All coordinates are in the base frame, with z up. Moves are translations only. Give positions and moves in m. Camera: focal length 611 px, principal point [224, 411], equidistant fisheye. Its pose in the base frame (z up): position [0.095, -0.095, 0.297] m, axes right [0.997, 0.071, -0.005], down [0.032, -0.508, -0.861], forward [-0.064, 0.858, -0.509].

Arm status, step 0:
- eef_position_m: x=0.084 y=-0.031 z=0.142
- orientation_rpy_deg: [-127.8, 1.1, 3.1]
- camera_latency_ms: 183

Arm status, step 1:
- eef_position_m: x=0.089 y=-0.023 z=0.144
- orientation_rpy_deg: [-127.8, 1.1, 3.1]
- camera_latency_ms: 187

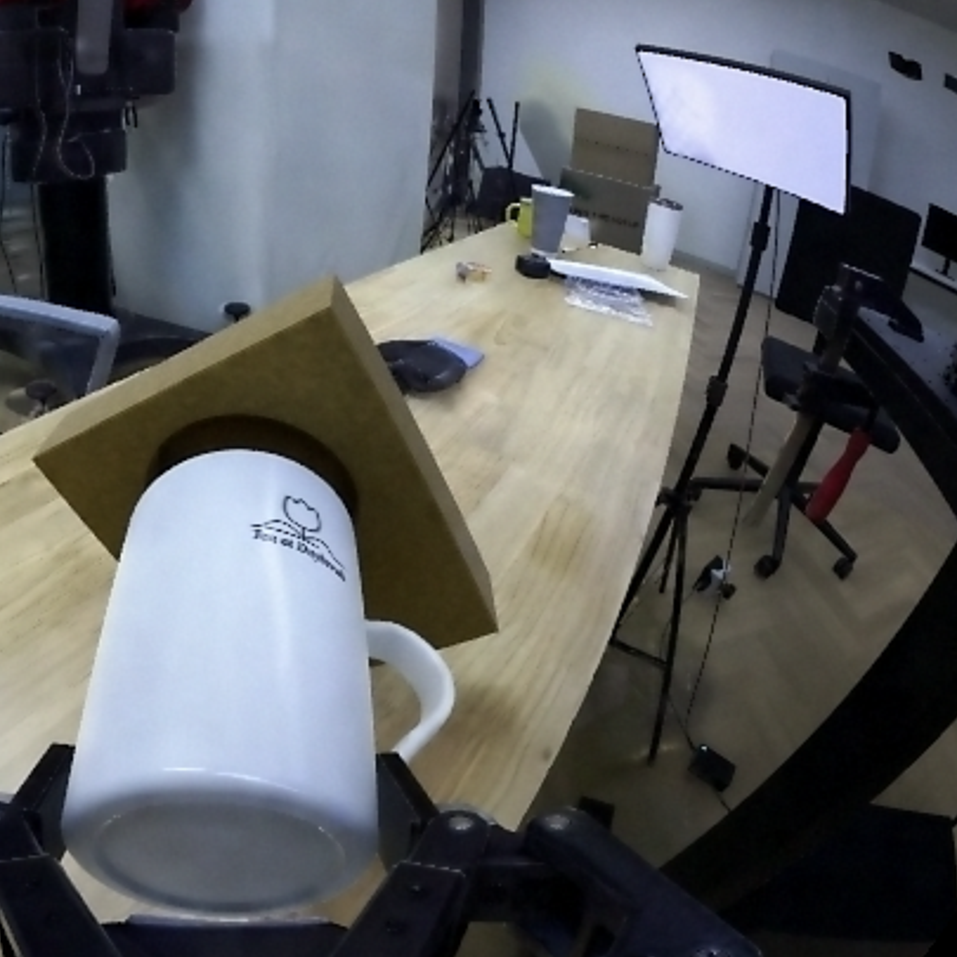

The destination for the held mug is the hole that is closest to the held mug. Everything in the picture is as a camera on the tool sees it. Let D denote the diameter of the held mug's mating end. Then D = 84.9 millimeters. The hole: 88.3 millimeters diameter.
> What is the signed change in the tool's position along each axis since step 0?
x=0.005 y=0.008 z=0.002

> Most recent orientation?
[-127.8, 1.1, 3.1]
